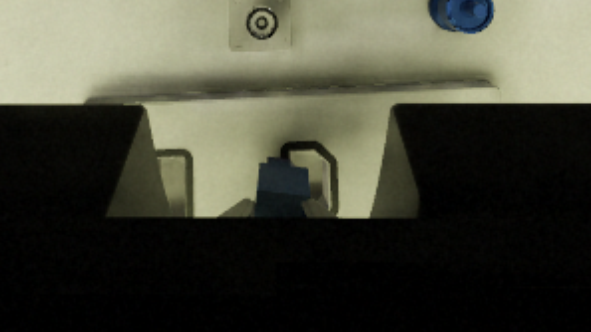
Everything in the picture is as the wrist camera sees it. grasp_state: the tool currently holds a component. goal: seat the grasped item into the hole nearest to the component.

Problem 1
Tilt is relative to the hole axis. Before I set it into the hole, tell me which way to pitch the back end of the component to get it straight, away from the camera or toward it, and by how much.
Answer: Toward the camera by 4.5°
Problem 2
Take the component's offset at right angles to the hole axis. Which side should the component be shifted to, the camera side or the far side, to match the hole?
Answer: The far side, 3.0 mm.
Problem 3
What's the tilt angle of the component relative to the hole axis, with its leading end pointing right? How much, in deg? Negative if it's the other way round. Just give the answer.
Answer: 5.5
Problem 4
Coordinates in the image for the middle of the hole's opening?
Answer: [309, 187]
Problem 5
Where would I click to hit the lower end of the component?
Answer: [279, 189]
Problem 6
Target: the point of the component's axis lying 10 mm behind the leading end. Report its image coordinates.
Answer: [279, 206]
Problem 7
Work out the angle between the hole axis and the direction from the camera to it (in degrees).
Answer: 18.0
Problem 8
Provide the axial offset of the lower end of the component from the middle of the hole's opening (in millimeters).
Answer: 3.3
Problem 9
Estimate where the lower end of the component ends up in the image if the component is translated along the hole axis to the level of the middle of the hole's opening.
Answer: [278, 185]
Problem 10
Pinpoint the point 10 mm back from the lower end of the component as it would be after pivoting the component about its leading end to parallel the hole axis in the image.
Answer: [281, 202]
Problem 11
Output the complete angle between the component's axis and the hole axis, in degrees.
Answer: 7.1
